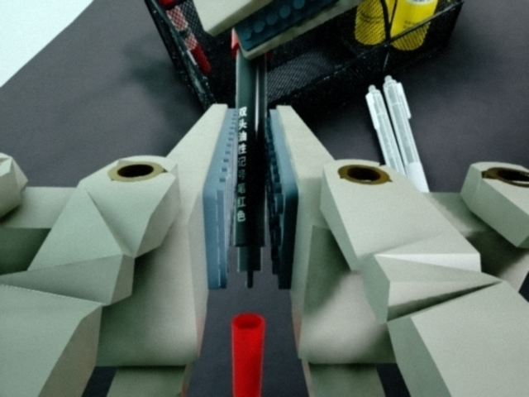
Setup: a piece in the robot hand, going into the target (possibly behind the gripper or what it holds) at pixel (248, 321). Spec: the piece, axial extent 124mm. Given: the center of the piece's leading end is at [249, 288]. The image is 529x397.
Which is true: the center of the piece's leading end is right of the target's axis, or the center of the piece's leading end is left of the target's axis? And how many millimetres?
right, 0.2 mm
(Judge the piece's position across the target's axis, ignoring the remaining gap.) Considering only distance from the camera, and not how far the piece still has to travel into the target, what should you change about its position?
Move it farther from the camera
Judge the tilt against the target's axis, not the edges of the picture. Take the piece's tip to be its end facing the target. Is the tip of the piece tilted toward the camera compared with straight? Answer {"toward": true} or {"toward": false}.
{"toward": true}
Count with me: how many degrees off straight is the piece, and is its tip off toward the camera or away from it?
25 degrees, toward the camera.
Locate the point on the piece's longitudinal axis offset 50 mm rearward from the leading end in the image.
[251, 122]
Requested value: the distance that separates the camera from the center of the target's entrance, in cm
10.6 cm
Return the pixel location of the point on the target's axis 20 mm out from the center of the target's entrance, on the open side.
[249, 256]
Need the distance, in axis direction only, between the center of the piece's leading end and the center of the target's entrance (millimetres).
12.9 mm
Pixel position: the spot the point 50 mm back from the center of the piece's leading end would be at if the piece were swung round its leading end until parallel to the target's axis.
[253, 98]
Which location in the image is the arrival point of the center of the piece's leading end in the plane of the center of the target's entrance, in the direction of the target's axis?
[248, 332]
